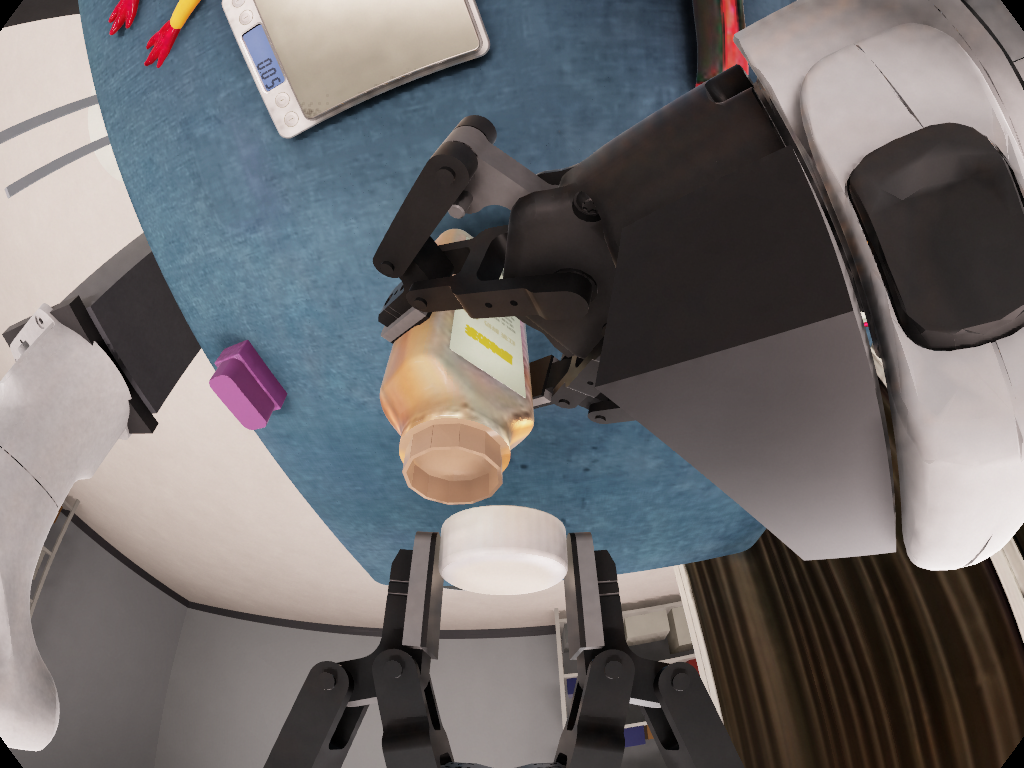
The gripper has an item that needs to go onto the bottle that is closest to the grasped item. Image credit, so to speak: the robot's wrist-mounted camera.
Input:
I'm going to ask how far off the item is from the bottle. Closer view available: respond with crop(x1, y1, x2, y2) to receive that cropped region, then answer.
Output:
crop(370, 360, 670, 660)
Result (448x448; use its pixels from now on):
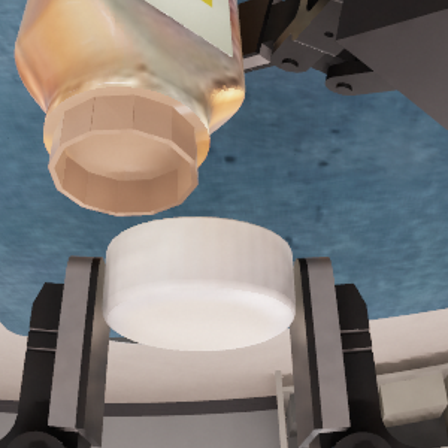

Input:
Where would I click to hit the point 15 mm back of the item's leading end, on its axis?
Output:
(198, 322)

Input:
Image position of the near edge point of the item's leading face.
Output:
(205, 214)

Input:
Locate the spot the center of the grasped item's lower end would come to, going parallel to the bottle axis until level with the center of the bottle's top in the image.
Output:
(197, 185)

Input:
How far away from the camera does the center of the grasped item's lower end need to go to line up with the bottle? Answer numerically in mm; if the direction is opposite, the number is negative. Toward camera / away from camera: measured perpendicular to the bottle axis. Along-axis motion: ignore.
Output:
-2.2

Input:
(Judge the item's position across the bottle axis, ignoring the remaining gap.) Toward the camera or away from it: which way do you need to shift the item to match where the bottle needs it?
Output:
Toward

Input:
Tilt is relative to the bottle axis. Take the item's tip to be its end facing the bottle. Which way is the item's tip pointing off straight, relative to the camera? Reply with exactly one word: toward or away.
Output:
toward

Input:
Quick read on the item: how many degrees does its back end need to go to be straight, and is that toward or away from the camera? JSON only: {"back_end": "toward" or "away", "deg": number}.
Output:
{"back_end": "toward", "deg": 2.4}

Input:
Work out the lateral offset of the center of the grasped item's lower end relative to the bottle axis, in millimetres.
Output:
17.8 mm
